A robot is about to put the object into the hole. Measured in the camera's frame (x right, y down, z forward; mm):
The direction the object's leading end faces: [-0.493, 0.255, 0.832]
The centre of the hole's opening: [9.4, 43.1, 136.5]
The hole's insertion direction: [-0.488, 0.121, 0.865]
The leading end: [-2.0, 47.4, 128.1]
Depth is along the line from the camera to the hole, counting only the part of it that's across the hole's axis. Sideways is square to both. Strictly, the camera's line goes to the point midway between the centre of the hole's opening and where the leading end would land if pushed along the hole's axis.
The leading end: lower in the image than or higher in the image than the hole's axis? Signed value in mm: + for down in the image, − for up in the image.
+10.0
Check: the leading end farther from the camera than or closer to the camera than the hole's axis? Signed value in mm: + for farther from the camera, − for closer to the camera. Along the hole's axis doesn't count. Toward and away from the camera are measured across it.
-11.0
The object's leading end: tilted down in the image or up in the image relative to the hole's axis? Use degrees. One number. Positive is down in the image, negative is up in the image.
+8
